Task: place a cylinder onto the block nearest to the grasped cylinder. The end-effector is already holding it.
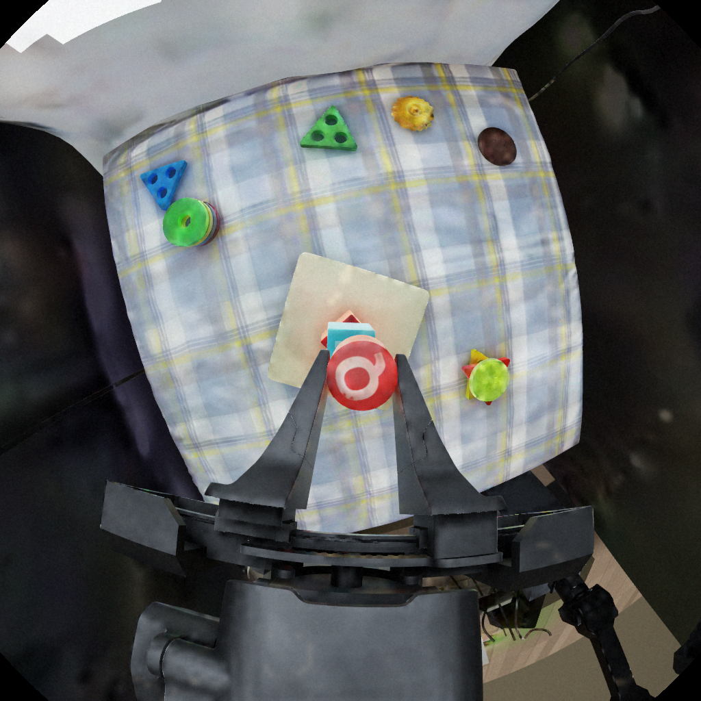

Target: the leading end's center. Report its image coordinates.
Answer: (361, 364)

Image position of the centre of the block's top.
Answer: (350, 353)

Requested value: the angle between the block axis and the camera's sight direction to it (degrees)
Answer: 14°

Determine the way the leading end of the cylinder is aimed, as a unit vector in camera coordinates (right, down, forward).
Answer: [0.02, -0.14, 0.99]

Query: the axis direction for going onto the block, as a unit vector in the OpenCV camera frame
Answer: [-0.06, -0.23, 0.97]

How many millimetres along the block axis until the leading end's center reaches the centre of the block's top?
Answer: Unclear from nearly end-on: roughly 20 to 40 mm. A look from the side would settle it.

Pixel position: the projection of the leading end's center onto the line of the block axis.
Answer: (354, 368)

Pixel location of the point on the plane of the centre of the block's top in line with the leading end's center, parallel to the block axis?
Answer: (356, 349)

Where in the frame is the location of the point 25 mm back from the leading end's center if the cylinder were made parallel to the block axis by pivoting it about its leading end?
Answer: (366, 380)

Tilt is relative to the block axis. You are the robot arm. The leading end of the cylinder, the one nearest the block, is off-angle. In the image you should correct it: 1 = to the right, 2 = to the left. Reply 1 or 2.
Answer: 2

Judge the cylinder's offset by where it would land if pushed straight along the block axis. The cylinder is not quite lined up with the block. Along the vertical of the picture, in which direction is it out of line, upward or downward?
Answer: Upward

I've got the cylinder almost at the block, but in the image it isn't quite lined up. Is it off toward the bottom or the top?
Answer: top

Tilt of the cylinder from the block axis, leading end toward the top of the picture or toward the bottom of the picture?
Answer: down

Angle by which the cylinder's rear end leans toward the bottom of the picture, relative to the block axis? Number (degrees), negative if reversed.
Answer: -5

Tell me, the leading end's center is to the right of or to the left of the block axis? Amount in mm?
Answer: right, 3.3 mm
